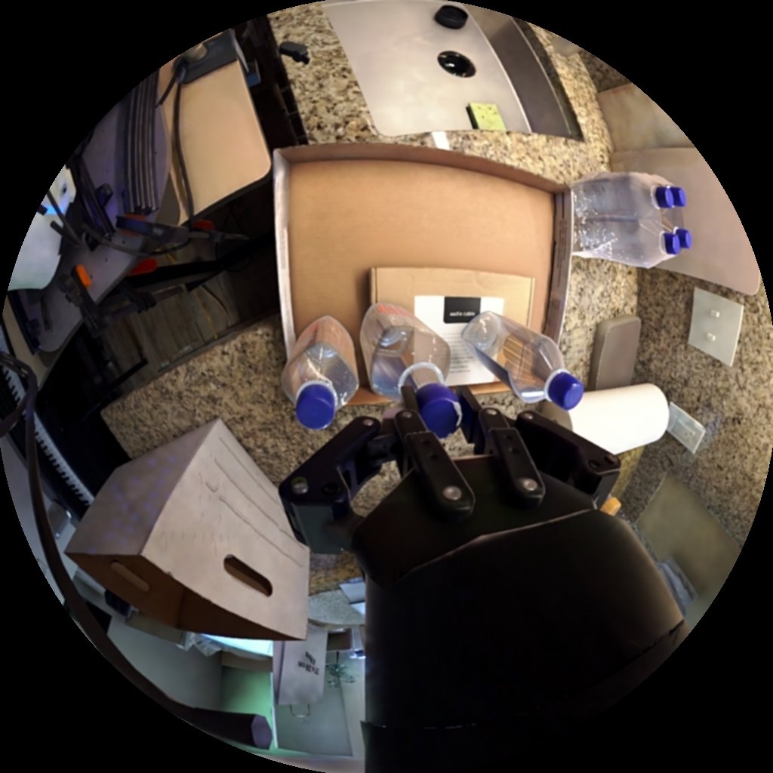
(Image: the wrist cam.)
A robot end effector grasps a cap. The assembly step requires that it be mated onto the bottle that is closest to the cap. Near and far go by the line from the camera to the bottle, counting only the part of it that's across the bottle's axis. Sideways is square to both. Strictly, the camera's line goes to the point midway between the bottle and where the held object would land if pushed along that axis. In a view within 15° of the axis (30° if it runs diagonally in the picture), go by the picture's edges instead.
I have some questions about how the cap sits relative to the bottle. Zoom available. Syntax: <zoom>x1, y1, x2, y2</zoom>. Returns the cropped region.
<zoom>390, 340, 490, 440</zoom>
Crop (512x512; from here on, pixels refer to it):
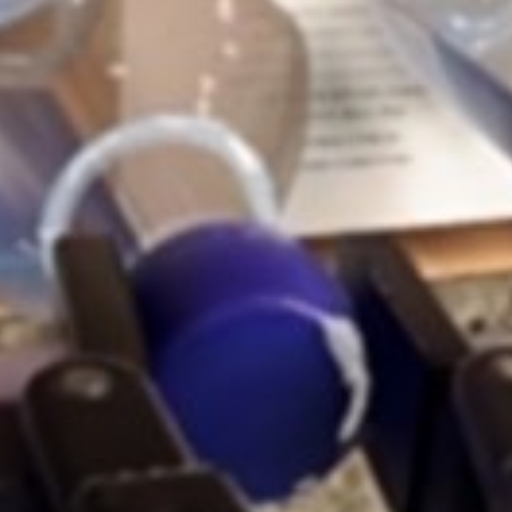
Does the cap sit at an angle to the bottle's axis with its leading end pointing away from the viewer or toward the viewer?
Away
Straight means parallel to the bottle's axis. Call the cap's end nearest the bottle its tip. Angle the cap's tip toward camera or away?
toward
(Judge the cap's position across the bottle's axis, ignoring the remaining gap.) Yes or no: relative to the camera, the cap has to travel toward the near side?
Yes
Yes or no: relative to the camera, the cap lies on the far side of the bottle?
Yes
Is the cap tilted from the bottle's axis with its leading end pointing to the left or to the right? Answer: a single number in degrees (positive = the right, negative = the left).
+3.4
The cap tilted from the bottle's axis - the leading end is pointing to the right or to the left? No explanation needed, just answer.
Right
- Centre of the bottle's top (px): (198, 293)
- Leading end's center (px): (220, 326)
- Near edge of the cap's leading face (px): (164, 233)
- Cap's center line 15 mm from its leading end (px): (245, 382)
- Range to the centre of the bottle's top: 17.5 cm
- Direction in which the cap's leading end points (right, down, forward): [-0.04, -0.38, 0.93]
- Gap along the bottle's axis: 4.5 mm
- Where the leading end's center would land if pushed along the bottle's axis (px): (209, 308)
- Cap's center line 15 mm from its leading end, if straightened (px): (259, 390)
